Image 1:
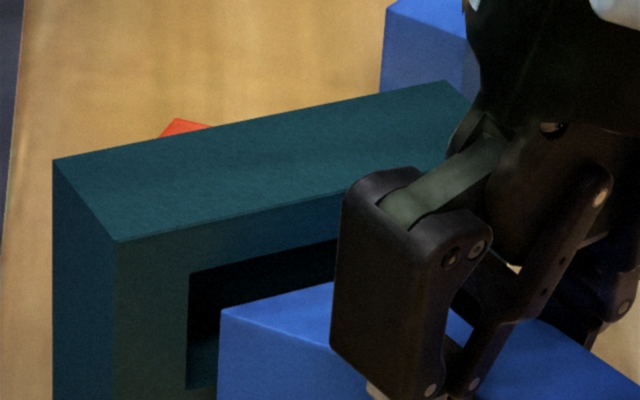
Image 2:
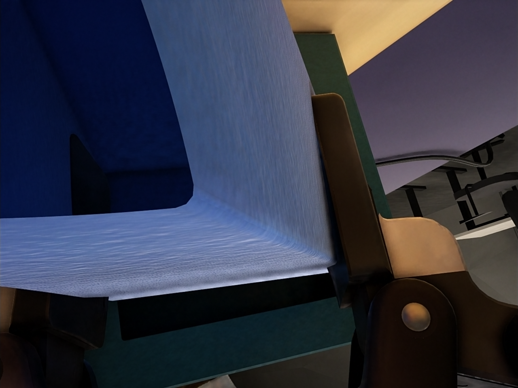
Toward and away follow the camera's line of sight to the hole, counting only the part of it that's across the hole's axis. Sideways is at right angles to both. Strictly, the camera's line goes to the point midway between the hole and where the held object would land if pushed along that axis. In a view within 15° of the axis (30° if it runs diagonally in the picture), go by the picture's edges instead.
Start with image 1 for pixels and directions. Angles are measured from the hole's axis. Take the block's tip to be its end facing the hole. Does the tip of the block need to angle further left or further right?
Further right

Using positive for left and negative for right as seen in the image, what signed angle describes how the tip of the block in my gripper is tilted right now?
8°

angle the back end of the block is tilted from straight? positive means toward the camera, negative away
+2°

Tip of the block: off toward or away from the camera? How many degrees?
Away, 2°

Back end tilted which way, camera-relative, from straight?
Toward the camera.

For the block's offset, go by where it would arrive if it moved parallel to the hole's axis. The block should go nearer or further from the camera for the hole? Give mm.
Nearer, 7 mm.

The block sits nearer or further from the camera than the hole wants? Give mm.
Further, 7 mm.

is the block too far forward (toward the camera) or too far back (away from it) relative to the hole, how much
too far back, 7 mm

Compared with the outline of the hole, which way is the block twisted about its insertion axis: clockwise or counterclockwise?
It's twisted clockwise.

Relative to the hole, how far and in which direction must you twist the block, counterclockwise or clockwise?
Twist it 3° counterclockwise.
